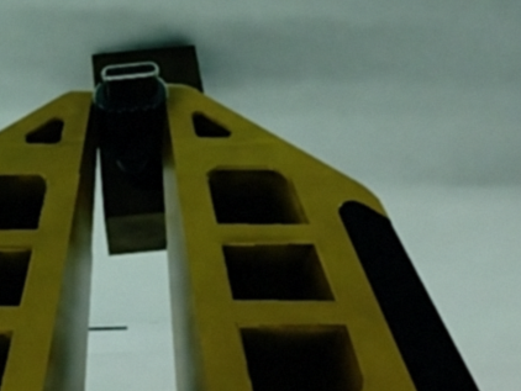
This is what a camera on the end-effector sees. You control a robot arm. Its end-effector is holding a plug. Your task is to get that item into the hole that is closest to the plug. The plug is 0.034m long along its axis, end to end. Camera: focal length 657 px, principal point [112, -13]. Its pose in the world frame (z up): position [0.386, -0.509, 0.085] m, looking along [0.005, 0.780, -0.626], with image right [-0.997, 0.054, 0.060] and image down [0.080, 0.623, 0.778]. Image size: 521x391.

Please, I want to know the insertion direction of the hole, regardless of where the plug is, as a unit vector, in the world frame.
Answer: [0.02, 1.00, 0.00]
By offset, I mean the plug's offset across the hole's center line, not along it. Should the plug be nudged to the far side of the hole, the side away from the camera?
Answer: Yes
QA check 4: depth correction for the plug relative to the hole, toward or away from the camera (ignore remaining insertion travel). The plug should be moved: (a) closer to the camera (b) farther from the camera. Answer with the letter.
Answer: b
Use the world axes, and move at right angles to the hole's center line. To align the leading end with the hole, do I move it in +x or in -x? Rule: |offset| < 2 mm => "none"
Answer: -x
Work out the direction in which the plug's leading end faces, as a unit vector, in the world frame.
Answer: [0.02, 1.00, -0.03]
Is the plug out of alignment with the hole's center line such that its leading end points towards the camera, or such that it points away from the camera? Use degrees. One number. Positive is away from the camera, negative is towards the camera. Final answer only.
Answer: 2
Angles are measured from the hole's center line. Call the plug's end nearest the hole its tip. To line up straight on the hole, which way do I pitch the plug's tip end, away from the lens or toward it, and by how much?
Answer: Toward the lens, 2°
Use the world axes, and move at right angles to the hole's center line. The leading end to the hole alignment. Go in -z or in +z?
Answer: -z
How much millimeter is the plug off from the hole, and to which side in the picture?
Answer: 5.5 mm to the left
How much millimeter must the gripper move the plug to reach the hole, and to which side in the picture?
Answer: 5.5 mm to the right
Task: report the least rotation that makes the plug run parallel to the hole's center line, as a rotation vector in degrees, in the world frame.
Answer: [2, 0, 0]
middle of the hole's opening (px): [160, 170]
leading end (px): [132, 162]
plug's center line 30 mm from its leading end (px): [130, 84]
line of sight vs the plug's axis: 22 degrees
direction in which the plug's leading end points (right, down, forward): [0.03, 0.60, 0.80]
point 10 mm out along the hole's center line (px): [161, 149]
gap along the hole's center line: 12.5 mm
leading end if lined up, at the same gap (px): [161, 143]
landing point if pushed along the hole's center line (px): [133, 187]
